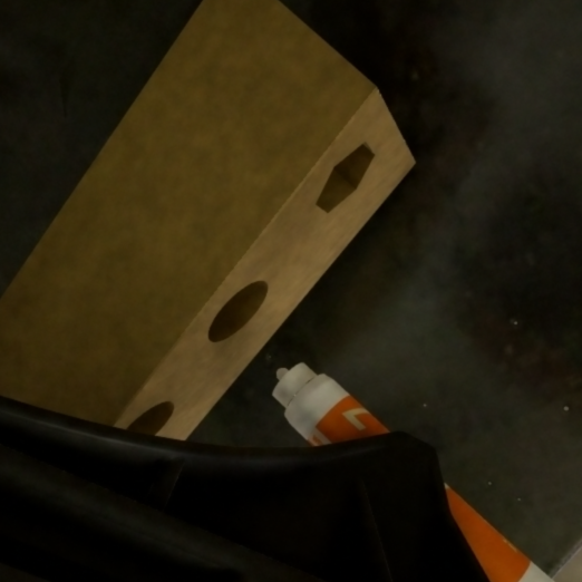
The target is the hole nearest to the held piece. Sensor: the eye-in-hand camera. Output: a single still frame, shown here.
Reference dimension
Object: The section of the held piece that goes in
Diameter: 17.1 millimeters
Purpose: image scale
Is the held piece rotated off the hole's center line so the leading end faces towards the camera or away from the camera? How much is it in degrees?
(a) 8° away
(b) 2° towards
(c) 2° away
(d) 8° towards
c
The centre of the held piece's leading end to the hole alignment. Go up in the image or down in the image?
Up
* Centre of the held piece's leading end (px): (278, 369)
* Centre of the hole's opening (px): (238, 311)
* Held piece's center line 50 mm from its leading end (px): (410, 494)
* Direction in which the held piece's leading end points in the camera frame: [-0.72, -0.68, 0.15]
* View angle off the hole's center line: 70°
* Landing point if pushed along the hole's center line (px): (229, 322)
